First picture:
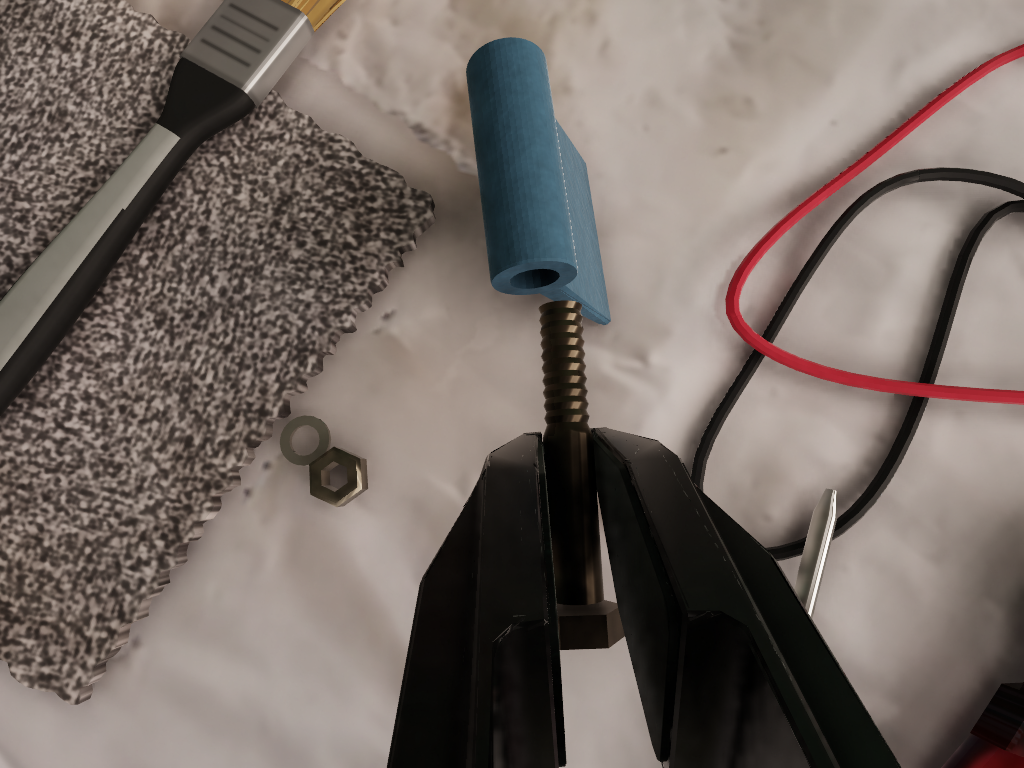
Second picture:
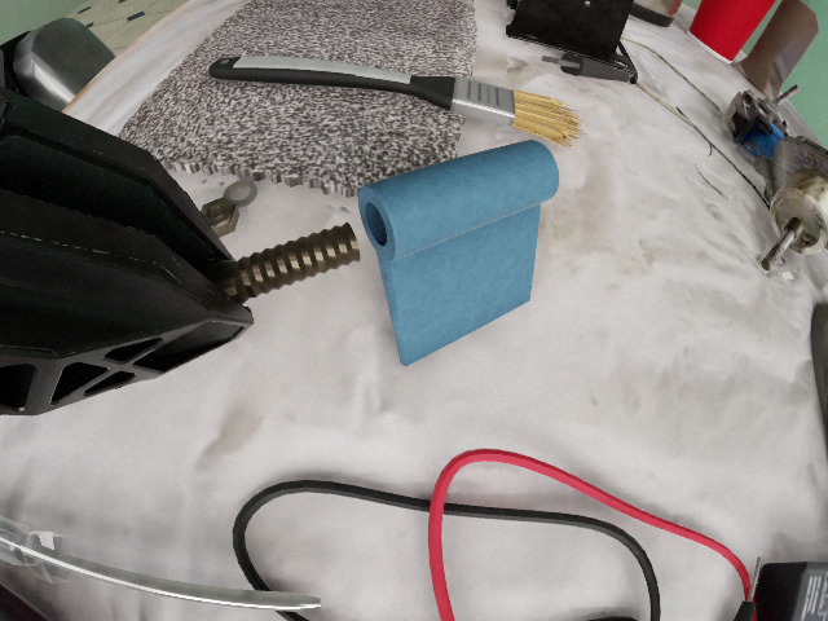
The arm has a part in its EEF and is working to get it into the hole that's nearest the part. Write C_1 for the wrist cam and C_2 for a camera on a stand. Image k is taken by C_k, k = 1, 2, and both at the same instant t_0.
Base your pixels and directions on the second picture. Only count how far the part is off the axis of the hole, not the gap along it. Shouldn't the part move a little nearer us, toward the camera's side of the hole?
No

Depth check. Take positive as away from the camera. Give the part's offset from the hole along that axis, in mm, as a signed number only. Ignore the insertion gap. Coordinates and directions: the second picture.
-4.5

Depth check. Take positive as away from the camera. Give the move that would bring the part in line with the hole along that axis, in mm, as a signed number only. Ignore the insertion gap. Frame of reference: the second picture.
+4.5

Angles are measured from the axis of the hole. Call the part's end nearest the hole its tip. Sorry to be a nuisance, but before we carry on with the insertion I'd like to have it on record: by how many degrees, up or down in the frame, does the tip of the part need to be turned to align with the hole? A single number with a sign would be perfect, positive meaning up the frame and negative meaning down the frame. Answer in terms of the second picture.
+4°

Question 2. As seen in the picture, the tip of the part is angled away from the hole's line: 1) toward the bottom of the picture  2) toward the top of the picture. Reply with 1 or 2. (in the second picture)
1

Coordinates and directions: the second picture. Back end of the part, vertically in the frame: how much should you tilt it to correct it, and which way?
4°, down

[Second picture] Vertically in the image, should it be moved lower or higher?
Higher

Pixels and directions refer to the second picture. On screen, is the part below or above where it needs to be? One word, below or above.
below

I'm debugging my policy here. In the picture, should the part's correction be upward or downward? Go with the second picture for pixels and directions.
Upward

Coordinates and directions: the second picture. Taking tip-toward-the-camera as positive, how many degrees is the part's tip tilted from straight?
3 degrees

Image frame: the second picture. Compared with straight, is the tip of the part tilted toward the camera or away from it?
The tip is tilted 3° toward the camera.
